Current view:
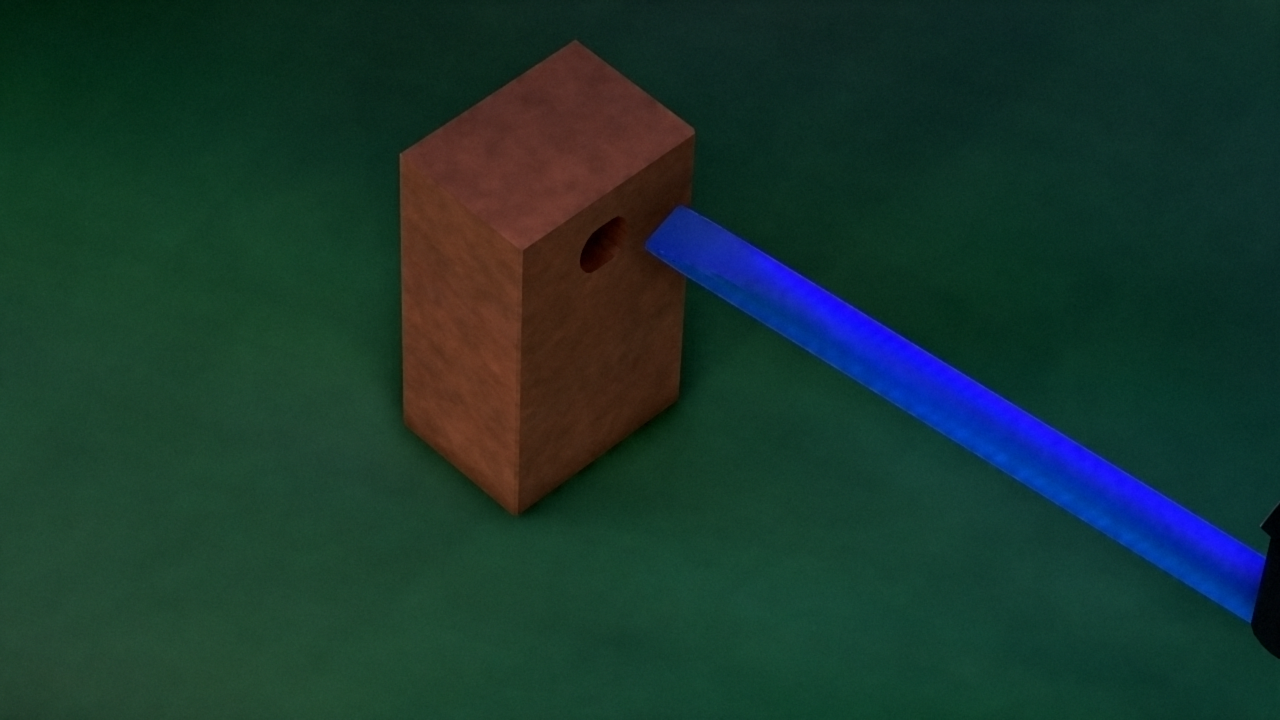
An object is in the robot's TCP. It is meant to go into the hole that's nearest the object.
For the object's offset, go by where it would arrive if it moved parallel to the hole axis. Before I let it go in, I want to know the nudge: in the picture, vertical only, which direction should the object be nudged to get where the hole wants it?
Down
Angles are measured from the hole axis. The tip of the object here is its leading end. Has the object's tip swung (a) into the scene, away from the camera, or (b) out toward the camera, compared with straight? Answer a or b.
b
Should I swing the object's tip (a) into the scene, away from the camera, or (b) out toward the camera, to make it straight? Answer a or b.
a
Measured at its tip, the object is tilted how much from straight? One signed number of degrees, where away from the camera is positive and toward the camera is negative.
-3°
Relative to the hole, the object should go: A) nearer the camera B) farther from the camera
B
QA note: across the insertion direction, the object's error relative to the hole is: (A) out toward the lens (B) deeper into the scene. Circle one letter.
A
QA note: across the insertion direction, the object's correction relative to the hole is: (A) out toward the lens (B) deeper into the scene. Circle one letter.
B
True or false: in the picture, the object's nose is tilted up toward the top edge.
False
